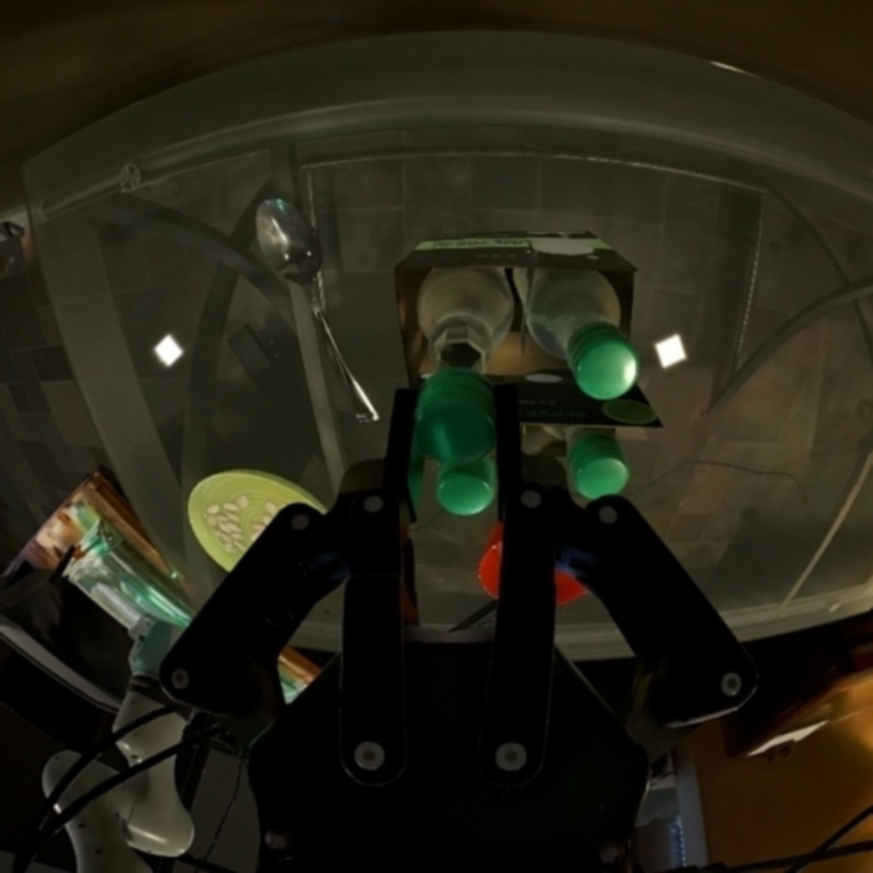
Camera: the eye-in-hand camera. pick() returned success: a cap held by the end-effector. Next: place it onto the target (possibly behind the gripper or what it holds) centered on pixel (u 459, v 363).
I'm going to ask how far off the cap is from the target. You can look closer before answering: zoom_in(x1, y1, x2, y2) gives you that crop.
zoom_in(380, 300, 550, 470)
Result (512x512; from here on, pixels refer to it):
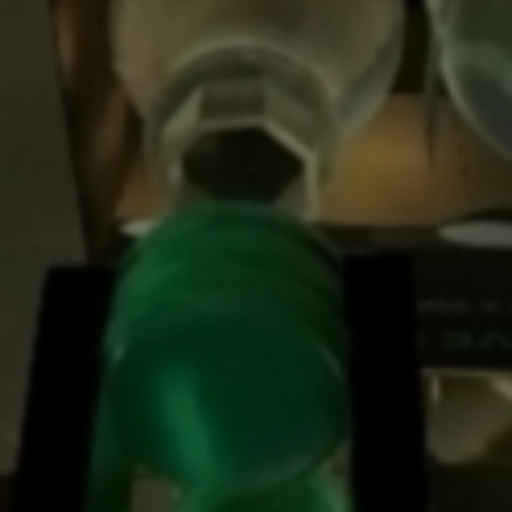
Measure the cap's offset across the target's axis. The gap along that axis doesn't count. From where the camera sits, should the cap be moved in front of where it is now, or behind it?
in front
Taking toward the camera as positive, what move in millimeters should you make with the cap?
1.6 mm
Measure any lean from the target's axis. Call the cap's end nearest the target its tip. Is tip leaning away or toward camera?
toward
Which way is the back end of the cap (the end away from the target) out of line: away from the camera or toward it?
Away from the camera
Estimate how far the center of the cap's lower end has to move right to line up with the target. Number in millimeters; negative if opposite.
-0.5
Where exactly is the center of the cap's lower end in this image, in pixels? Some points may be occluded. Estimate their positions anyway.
(235, 304)
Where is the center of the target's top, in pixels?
(239, 190)
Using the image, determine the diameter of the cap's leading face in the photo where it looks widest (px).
243 px
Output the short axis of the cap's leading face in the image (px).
201 px
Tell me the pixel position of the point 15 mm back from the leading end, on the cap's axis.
(229, 389)
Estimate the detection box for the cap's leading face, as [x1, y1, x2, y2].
[113, 198, 356, 399]
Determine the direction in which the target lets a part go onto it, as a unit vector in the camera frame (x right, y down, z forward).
[0.08, -0.55, 0.83]
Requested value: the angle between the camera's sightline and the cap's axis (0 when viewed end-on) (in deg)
33°
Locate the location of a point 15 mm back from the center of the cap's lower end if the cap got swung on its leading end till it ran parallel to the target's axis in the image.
(229, 380)
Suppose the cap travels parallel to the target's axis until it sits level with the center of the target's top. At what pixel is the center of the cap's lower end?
(242, 203)
